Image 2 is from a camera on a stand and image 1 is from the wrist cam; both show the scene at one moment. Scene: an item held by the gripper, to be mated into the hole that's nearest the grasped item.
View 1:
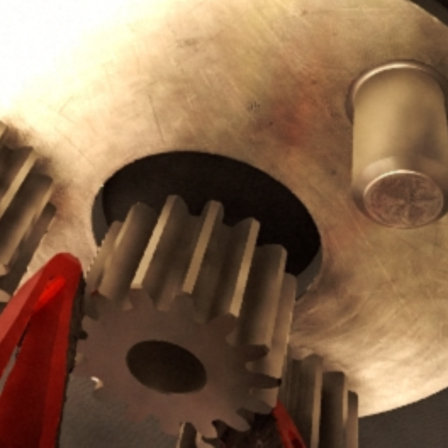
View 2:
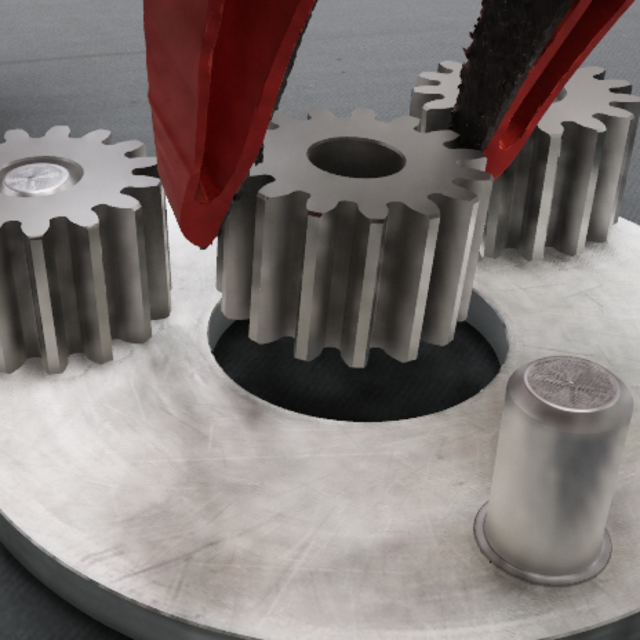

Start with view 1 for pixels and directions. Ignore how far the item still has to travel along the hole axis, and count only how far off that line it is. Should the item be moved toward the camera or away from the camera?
toward the camera
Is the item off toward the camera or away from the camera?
away from the camera
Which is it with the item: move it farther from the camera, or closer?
Move it closer to the camera, 3.2 mm.
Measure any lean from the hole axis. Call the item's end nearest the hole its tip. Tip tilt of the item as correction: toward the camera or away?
As correction, the tip should be tilted 3° toward the camera.
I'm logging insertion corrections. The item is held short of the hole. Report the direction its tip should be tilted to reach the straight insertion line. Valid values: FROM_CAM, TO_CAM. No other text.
TO_CAM
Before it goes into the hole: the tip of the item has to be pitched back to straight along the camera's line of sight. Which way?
Toward the lens
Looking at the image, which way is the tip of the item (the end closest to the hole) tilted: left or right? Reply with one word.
right
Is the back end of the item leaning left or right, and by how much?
Left, 2°
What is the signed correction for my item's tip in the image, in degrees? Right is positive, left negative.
-2°
